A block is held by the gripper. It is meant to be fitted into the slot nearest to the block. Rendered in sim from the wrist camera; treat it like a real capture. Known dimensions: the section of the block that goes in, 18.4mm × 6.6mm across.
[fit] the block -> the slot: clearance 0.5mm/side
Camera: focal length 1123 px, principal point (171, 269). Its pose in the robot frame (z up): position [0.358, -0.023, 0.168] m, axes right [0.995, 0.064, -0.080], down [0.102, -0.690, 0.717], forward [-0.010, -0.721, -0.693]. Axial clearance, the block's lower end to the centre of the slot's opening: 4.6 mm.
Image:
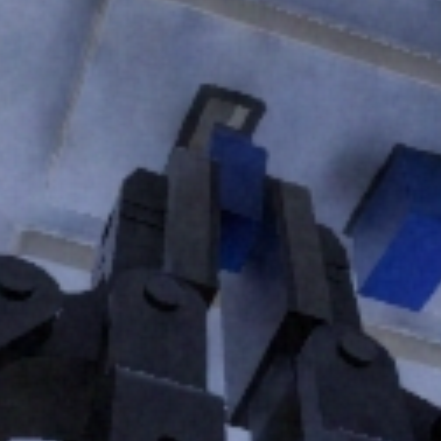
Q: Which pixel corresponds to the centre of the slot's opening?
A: (211, 144)
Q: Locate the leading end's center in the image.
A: (214, 174)
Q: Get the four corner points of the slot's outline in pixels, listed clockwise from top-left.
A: (209, 96), (251, 109), (213, 188), (174, 177)
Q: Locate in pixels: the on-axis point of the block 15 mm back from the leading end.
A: (219, 210)
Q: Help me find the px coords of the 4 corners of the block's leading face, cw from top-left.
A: (214, 121), (251, 132), (215, 225), (180, 214)
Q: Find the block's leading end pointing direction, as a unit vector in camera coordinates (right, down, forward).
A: [-0.02, -0.46, 0.89]
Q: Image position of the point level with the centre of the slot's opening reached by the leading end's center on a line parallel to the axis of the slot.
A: (216, 157)
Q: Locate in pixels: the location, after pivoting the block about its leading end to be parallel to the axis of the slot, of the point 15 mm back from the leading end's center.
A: (210, 234)
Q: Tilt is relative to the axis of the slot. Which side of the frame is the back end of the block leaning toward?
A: Right
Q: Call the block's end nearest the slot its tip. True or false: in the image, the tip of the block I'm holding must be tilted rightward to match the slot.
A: True
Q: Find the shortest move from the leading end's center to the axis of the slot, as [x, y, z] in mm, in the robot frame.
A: [-1.1, 2.8, 0.0]
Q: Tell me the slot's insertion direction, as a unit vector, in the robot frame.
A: [0.00, 0.00, -1.00]
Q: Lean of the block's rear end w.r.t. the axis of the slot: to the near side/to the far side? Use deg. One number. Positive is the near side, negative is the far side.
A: 18.7
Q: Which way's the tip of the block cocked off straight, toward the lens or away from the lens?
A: Away
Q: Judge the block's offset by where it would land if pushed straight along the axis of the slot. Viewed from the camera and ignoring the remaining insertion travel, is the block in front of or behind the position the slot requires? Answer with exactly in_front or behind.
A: behind
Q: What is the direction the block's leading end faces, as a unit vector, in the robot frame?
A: [-0.07, -0.32, -0.94]
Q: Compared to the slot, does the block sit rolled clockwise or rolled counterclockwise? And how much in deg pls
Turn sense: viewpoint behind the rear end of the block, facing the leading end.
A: 0.2° clockwise
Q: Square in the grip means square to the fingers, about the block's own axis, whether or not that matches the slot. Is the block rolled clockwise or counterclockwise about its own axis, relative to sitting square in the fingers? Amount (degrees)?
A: 1.0° counterclockwise
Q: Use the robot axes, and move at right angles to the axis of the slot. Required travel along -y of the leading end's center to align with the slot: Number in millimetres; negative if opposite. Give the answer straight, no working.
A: -3
